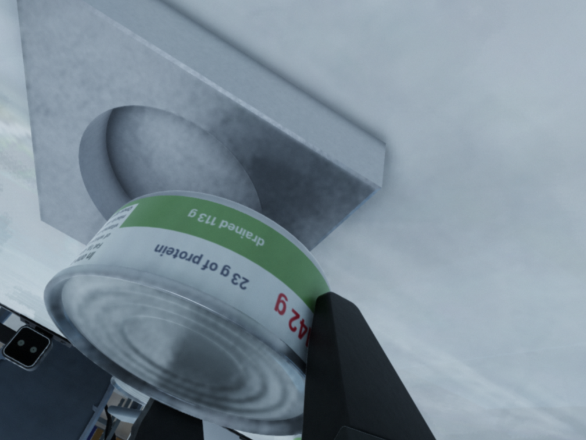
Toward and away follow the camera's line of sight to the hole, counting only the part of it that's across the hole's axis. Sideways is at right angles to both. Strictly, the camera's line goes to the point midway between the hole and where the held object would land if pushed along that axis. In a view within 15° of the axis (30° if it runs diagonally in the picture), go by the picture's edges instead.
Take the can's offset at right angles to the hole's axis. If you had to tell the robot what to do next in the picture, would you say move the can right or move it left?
I'd say move it left.
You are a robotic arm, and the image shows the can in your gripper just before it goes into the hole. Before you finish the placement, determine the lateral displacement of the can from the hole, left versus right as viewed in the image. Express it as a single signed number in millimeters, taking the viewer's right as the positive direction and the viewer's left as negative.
+31.8 mm
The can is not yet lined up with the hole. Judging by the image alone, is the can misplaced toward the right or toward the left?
Toward the right
